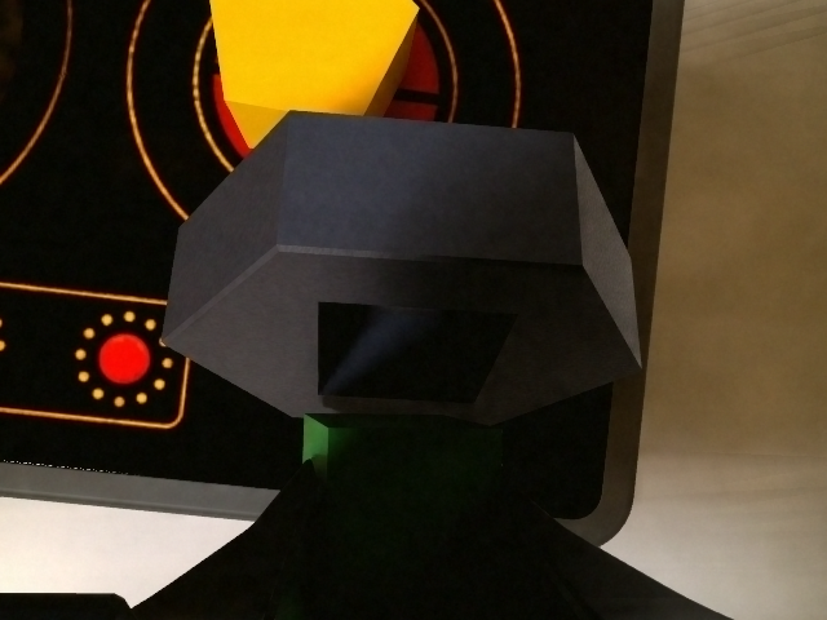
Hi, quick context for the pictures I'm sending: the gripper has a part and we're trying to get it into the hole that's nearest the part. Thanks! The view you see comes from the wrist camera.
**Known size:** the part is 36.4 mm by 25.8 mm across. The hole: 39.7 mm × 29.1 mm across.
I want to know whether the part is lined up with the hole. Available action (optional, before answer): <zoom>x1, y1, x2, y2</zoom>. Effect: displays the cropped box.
<zoom>170, 150, 640, 620</zoom>
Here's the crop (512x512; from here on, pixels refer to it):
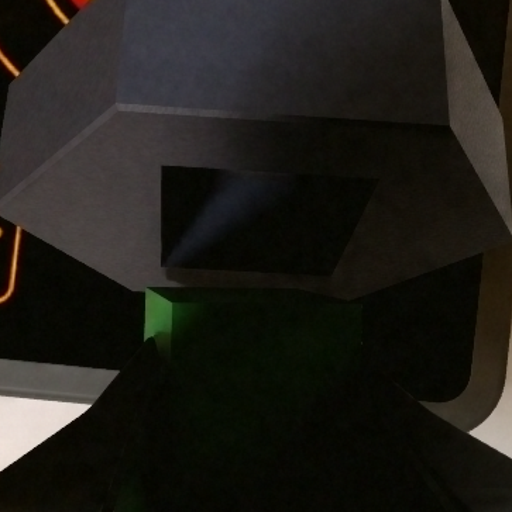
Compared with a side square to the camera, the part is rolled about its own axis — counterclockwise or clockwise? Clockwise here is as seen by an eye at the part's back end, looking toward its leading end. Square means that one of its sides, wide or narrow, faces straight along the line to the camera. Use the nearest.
clockwise
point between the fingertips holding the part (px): [239, 356]
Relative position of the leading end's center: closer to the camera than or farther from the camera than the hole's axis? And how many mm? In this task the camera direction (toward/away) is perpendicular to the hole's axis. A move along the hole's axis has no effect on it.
4.1 mm farther
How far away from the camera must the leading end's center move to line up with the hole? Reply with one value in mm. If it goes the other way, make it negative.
-4.1
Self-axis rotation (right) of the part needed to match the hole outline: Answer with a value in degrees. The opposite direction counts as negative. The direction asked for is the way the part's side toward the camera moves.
-7.2
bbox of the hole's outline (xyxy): [160, 165, 379, 276]
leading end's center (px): [242, 294]
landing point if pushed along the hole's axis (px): [244, 237]
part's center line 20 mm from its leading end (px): [239, 428]
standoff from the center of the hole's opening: 9.2 mm
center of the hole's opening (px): [257, 228]
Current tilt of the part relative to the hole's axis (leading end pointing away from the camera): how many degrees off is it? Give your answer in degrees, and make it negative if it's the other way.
-21.6
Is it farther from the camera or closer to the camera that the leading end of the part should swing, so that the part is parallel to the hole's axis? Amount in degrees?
21.6° farther
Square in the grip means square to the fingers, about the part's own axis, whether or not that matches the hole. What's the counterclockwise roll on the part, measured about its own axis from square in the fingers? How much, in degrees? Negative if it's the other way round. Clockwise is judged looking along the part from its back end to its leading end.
-8.6
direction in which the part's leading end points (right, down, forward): [0.02, -1.00, 0.07]
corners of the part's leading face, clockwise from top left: [145, 286], [295, 288], [362, 303], [171, 302]
